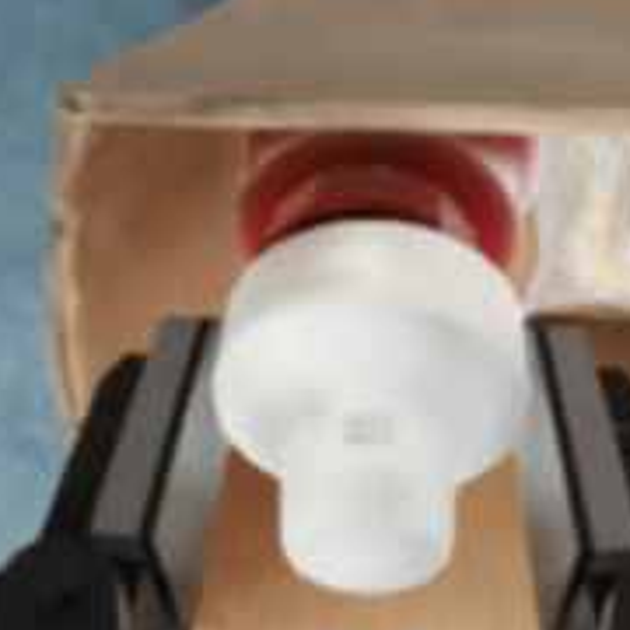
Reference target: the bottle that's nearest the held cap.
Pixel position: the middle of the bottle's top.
x=363, y=309

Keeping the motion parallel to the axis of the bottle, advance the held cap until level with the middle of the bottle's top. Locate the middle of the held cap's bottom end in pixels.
x=377, y=310

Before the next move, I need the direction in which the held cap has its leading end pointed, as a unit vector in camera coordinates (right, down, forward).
[-0.02, -0.65, 0.76]

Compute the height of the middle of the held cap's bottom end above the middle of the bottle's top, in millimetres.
6

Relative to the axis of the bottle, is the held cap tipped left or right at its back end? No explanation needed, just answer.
Right

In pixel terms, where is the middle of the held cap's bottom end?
x=374, y=333

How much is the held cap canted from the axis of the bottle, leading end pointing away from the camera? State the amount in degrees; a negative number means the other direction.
-13

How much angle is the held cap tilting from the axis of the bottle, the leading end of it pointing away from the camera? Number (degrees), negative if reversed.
-13

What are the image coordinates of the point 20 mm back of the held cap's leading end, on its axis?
x=369, y=449
